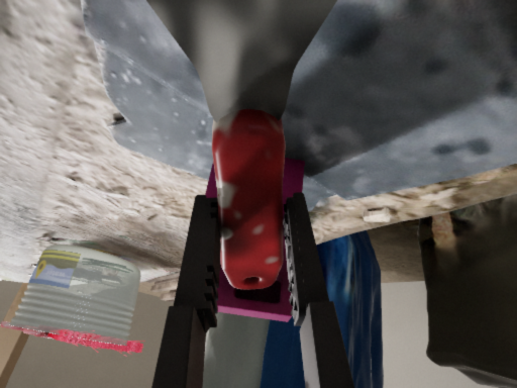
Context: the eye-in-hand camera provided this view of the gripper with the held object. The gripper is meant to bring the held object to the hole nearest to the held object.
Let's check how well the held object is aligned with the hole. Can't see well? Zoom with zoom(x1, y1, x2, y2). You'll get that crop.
zoom(180, 180, 330, 330)
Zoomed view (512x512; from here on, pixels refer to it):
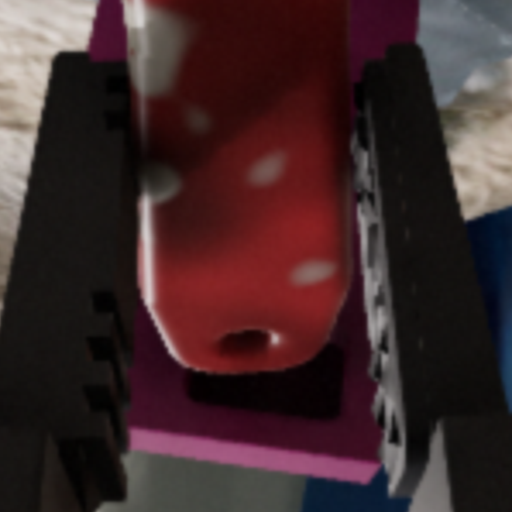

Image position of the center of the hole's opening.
(267, 363)

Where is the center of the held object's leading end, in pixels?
(246, 333)

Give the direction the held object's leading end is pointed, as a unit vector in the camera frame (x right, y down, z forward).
[0.00, 0.60, 0.80]

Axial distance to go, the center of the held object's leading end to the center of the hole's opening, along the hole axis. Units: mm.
Can't tell exactly from nearly end-on: about 0 to 9 mm. A look from the side would settle it.

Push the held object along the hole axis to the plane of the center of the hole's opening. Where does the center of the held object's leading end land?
(247, 340)

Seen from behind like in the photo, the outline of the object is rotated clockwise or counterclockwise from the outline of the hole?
counterclockwise

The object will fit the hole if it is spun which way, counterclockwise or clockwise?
clockwise

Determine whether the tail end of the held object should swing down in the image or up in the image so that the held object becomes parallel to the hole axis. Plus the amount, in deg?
9° down

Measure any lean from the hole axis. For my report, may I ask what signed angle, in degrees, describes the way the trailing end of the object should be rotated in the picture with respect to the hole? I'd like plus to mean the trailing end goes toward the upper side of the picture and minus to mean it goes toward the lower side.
-9°

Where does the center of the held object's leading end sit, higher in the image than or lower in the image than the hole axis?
Higher

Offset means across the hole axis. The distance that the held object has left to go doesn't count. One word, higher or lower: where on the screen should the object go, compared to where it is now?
lower
